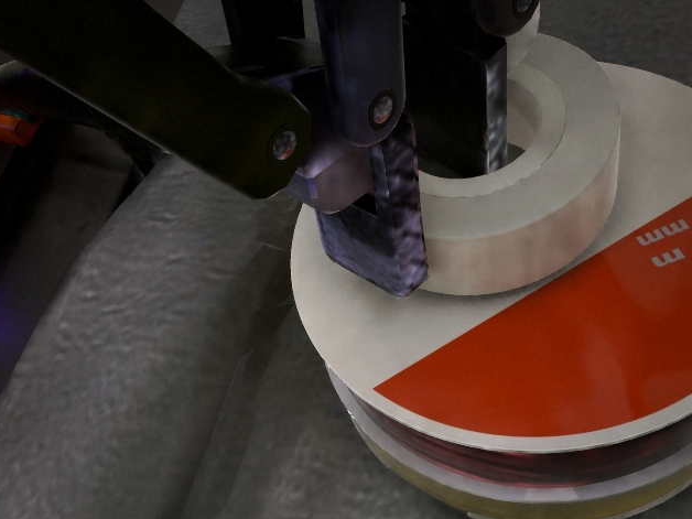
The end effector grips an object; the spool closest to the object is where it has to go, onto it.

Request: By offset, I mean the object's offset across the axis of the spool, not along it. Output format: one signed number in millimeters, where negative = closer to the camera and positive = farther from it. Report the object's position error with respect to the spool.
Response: 9.0
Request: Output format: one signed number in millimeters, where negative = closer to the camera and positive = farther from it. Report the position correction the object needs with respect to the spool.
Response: -9.0
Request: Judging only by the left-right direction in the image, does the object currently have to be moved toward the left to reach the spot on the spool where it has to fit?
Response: No
